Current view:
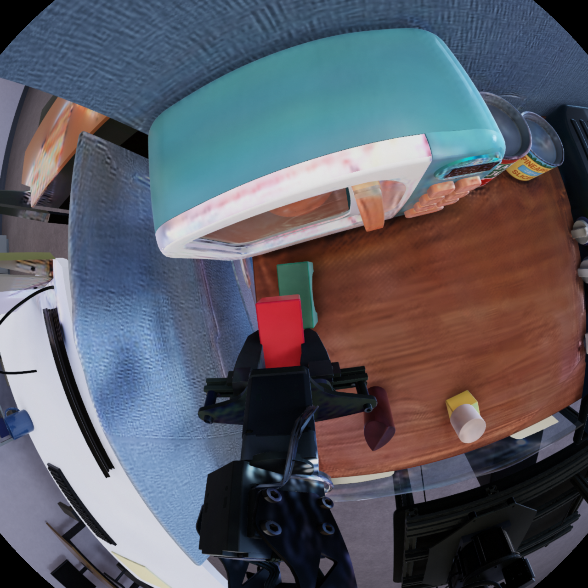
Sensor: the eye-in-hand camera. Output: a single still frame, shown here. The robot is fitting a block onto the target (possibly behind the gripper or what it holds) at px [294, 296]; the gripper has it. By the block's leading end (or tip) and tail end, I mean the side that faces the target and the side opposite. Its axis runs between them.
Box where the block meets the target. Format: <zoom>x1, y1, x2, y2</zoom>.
<zoom>160, 230, 380, 450</zoom>
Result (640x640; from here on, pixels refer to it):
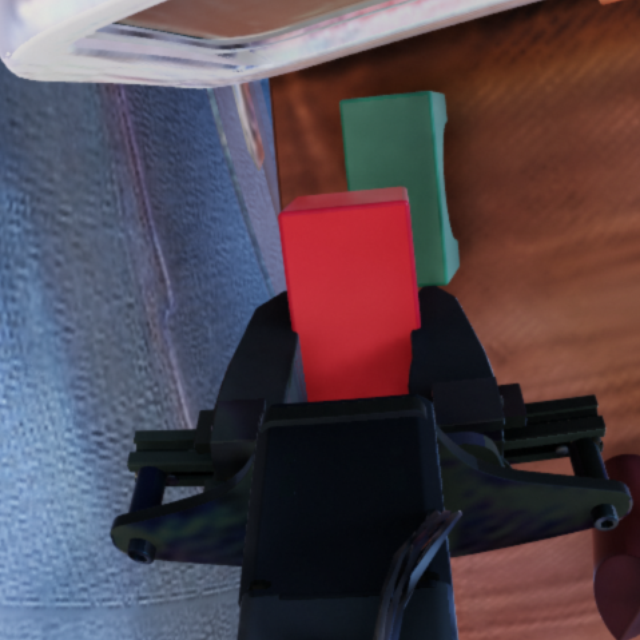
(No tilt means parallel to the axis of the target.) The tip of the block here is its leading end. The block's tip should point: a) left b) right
b
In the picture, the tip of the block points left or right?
left
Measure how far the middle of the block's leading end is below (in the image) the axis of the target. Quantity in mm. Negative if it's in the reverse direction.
25
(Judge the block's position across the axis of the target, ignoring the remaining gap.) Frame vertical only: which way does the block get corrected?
Toward the top
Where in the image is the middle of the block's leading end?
(361, 302)
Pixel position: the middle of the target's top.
(393, 192)
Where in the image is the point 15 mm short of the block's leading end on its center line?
(359, 317)
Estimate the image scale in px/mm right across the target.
3.1
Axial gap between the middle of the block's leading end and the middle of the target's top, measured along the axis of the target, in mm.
Hard to tell from nearly end-on: roughly 29 to 54 mm. A look from the side would help.
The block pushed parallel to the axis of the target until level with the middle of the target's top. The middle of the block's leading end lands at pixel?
(392, 273)
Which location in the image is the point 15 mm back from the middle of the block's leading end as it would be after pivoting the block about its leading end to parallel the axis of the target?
(346, 316)
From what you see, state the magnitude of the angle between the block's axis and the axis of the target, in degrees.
12°
